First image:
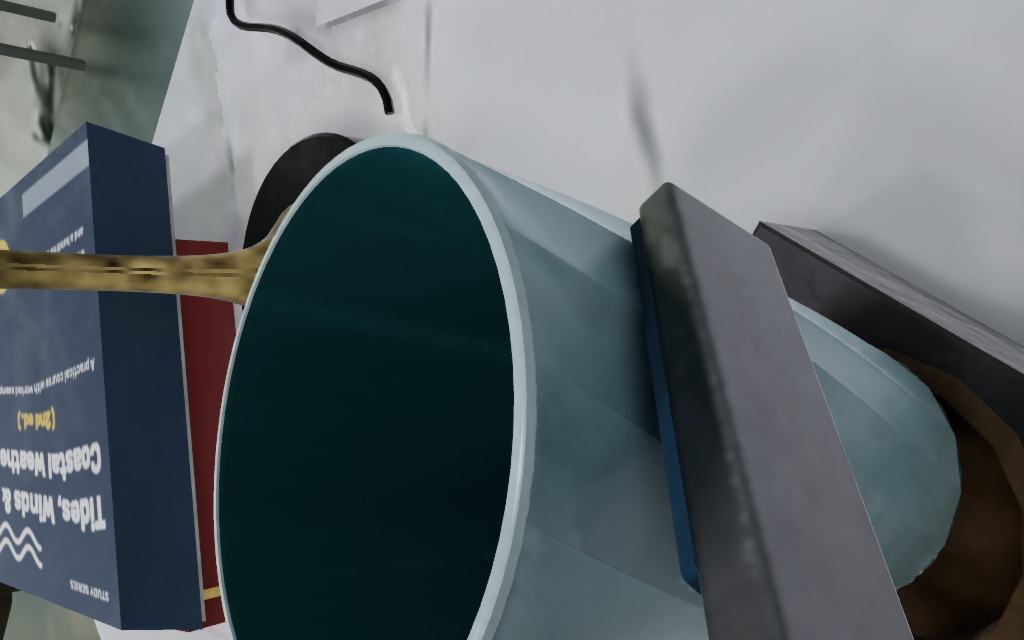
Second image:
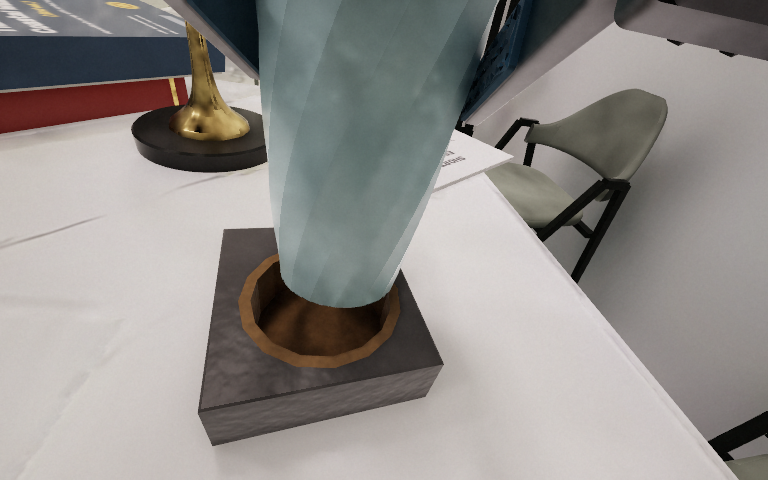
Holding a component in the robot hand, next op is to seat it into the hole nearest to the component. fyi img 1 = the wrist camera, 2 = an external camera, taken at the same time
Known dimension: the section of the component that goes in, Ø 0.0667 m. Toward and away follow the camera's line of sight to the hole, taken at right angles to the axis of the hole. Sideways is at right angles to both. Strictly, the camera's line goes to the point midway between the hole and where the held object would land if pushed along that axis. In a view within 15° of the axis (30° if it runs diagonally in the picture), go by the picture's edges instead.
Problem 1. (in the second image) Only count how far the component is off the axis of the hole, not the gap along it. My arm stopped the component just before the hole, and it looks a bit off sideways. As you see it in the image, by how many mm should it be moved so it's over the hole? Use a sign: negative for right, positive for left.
+6.3 mm

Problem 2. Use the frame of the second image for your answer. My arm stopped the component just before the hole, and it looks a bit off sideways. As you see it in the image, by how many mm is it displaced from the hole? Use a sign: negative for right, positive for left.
-6.3 mm

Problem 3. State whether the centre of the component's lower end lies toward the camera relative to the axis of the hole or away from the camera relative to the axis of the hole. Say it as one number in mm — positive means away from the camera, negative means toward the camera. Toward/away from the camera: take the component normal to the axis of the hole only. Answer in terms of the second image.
+10.5

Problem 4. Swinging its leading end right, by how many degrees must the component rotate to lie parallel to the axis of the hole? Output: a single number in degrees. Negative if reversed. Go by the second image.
+1

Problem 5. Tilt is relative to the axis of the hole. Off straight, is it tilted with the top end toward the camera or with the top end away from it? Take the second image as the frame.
Top away

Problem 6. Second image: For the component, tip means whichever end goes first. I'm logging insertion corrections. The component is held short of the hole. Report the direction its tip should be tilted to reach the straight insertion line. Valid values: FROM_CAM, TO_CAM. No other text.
FROM_CAM
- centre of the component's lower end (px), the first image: (829, 468)
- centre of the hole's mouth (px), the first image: (855, 516)
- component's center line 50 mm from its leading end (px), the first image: (689, 458)
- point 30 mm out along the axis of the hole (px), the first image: (796, 541)
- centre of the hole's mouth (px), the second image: (323, 294)
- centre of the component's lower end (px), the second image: (338, 270)
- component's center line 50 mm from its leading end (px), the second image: (351, 179)
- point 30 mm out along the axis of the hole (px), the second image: (327, 250)
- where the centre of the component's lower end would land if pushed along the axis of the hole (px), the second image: (337, 280)
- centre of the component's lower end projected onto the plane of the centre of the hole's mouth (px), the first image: (842, 464)
